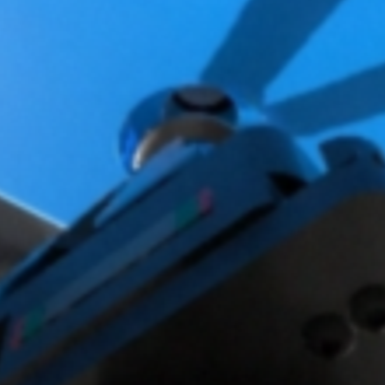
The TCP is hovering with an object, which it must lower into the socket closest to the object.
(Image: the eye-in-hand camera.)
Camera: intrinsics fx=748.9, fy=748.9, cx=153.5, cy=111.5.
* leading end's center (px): (194, 163)
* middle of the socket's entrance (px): (195, 150)
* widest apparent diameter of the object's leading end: 119 px
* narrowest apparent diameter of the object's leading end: 99 px
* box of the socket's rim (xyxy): [119, 86, 273, 208]
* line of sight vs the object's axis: 34°
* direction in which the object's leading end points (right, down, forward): [0.09, -0.50, 0.86]
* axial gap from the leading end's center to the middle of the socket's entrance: 5.9 mm
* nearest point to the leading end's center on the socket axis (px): (194, 165)
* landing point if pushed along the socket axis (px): (196, 149)

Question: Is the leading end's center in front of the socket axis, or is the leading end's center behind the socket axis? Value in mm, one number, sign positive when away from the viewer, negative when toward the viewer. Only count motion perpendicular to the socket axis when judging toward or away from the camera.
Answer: -0.4

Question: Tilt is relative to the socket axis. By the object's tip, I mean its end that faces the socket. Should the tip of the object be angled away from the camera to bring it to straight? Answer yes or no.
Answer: no
